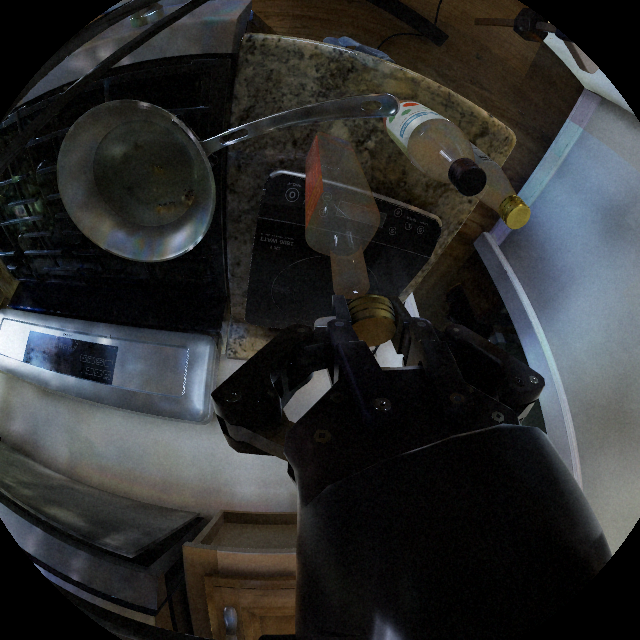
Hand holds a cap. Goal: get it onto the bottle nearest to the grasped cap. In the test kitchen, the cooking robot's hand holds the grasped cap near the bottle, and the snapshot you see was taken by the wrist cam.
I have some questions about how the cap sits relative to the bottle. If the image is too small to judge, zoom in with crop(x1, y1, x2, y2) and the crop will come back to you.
crop(300, 230, 410, 340)
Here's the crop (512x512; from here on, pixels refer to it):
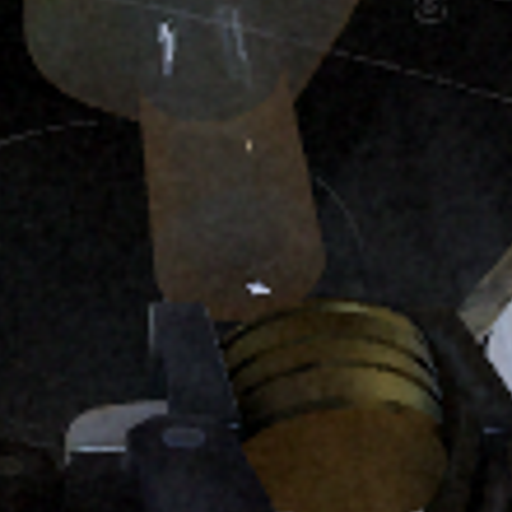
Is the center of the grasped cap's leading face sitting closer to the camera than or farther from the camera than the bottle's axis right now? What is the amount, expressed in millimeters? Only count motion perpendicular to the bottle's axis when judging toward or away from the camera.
Closer, 2.7 mm
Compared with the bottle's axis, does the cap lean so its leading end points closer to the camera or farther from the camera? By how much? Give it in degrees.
Farther, 6°
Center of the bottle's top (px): x=240, y=268
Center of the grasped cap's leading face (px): x=316, y=378
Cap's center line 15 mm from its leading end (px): x=331, y=470
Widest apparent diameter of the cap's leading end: 233 px
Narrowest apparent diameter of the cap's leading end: 148 px
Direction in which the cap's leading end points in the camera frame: [-0.01, -0.79, 0.62]
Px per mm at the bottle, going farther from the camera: 4.3
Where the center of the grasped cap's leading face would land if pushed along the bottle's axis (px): x=293, y=248
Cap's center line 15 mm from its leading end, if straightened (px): x=332, y=477
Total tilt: 6°
